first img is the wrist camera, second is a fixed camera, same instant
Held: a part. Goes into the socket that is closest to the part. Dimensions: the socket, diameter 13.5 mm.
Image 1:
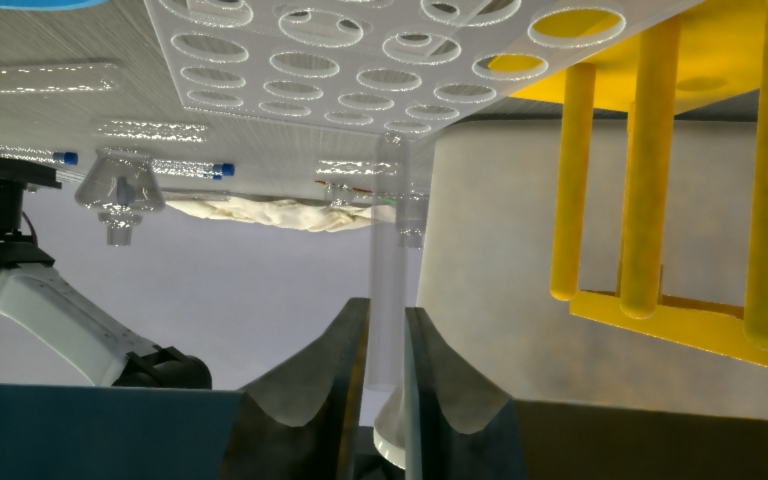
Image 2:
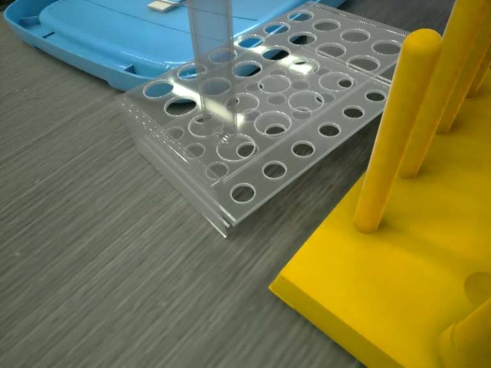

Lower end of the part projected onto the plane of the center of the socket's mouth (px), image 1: (393, 128)

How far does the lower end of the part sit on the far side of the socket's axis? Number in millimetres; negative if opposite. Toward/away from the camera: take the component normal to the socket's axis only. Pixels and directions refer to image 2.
1.2
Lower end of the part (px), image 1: (393, 131)
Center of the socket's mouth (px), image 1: (407, 127)
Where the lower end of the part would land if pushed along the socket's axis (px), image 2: (222, 146)

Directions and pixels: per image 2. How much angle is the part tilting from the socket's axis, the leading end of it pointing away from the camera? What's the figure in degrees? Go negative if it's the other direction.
-3

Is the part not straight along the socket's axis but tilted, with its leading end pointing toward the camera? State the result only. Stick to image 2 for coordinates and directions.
Yes
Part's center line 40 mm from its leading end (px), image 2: (212, 34)
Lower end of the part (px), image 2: (222, 144)
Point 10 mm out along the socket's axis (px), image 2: (232, 125)
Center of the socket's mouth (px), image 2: (235, 146)
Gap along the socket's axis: 1.0 mm

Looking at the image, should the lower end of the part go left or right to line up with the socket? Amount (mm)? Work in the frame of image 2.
Right, 4.6 mm

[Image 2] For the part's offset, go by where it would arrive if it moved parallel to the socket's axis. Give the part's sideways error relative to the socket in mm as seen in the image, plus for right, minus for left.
-4.6 mm
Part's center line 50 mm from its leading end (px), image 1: (387, 292)
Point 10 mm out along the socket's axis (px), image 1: (405, 159)
